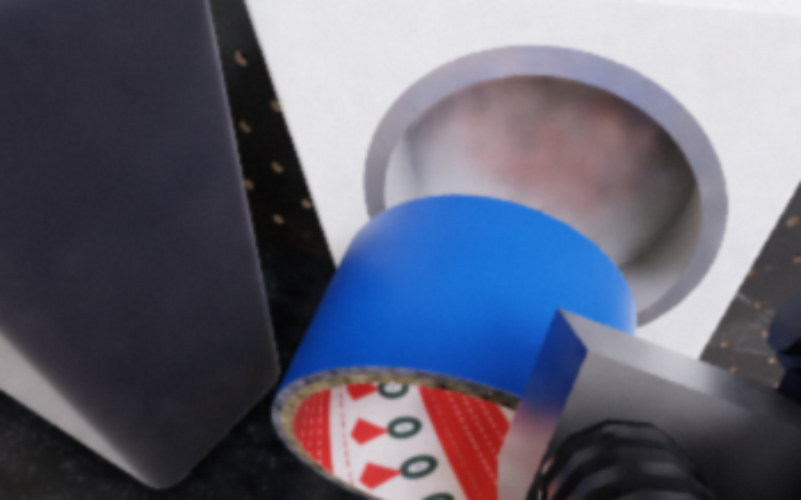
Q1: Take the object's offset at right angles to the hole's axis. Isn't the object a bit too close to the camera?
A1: No
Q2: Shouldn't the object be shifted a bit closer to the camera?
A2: Yes
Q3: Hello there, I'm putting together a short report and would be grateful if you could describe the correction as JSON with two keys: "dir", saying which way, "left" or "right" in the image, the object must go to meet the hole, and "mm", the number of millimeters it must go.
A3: {"dir": "right", "mm": 8.4}
